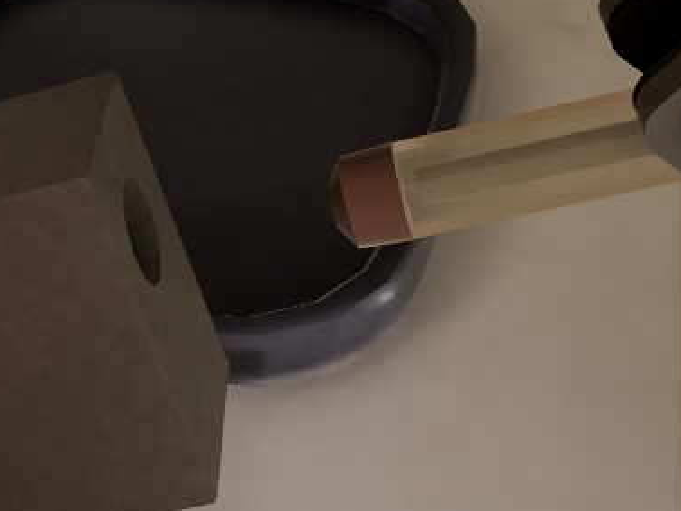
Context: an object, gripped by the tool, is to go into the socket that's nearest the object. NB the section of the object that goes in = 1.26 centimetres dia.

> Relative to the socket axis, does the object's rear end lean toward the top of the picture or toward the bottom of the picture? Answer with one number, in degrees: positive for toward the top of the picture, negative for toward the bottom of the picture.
-1

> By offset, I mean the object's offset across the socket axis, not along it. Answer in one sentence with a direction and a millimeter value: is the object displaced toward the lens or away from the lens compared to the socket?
It is displaced 2 mm away from the lens.

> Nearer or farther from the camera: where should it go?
nearer

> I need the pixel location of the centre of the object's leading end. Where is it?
x=334, y=205

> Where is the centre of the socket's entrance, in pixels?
x=142, y=231

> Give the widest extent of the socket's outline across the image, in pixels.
111

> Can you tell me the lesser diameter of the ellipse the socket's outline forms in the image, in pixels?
28

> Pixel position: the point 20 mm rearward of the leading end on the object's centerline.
x=488, y=171

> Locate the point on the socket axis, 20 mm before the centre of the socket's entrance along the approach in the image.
x=289, y=194

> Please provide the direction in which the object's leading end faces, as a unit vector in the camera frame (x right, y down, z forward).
[-0.96, 0.22, 0.17]

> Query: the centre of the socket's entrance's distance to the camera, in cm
19.9 cm

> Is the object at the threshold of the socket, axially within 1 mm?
No

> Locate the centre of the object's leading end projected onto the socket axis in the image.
x=327, y=184

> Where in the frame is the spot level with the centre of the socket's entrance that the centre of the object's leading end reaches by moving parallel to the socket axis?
x=150, y=251
